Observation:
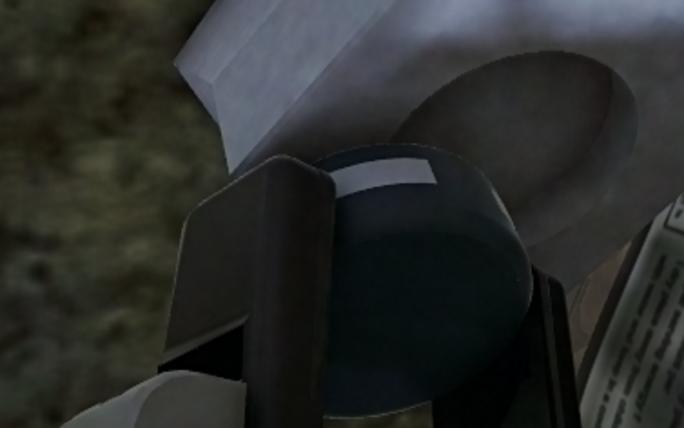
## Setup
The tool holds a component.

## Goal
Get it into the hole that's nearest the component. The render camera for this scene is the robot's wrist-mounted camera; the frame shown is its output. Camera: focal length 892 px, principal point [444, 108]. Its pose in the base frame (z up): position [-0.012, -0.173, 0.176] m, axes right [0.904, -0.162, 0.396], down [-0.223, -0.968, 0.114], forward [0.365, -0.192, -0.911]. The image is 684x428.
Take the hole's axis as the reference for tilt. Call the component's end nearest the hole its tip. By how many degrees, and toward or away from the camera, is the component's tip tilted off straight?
4 degrees, away from the camera.
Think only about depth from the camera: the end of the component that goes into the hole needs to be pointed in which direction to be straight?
Toward the camera
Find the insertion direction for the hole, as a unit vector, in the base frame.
[0.12, 0.52, -0.84]
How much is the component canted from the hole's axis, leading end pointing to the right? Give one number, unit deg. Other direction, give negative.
1
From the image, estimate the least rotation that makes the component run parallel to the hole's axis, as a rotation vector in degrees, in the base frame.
[3, 1, 1]
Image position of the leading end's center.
[369, 251]
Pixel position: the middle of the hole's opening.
[510, 165]
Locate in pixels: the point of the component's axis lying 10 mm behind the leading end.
[386, 305]
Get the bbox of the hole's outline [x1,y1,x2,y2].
[374, 51, 637, 260]
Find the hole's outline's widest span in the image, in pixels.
282 px
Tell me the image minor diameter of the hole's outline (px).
183 px
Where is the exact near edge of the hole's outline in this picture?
[478, 67]
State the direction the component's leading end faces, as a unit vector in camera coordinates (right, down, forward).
[-0.28, -0.59, 0.76]
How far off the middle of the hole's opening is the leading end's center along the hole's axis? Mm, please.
4 mm
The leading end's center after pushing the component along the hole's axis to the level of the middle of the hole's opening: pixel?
[362, 229]
